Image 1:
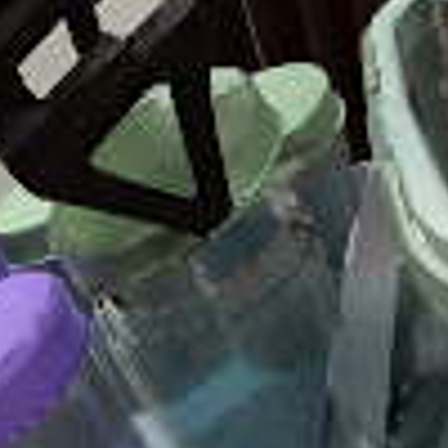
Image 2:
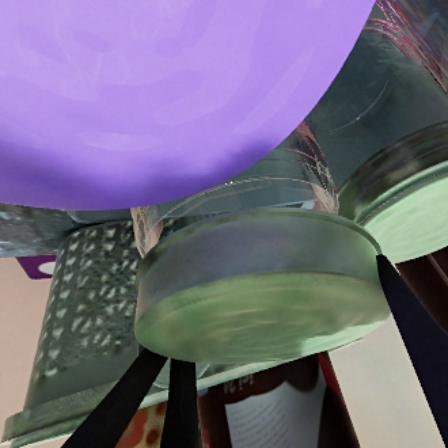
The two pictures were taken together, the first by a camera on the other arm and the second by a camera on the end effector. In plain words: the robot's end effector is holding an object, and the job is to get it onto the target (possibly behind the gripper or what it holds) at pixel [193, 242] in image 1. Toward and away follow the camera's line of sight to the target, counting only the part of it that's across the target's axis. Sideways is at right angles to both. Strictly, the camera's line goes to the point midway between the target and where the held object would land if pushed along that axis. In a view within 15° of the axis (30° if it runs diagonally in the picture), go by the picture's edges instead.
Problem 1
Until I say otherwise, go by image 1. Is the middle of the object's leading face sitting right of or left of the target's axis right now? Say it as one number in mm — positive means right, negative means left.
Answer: -0.2

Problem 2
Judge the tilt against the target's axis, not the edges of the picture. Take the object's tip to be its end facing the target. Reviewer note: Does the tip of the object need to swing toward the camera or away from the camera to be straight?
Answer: The tip needs to swing 6° toward the camera.

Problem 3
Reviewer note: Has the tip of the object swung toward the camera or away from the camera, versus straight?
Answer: The tip has swung 6° away from the camera.

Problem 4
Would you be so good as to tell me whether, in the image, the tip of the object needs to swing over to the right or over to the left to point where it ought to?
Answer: It needs to swing 12° over to the left.

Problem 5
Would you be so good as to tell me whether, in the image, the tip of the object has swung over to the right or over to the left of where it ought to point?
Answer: It has swung 12° over to the right.
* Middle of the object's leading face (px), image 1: (171, 191)
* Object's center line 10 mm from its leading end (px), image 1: (158, 171)
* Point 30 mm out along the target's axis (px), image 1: (165, 173)
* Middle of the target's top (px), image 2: (245, 244)
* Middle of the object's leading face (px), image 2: (261, 288)
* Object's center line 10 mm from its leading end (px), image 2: (264, 311)
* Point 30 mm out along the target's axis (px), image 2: (262, 308)
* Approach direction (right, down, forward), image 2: [-0.25, -0.87, 0.42]
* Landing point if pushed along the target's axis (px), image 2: (248, 243)
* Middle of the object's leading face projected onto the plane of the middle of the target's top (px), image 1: (191, 241)

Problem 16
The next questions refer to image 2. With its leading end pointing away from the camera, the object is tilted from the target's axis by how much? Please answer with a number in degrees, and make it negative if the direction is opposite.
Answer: +11

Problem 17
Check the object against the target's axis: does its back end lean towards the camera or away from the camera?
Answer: Towards

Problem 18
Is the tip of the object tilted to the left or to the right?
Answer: The tip is tilted to the right.

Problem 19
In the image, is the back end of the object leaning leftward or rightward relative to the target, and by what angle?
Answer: Leftward, 8°
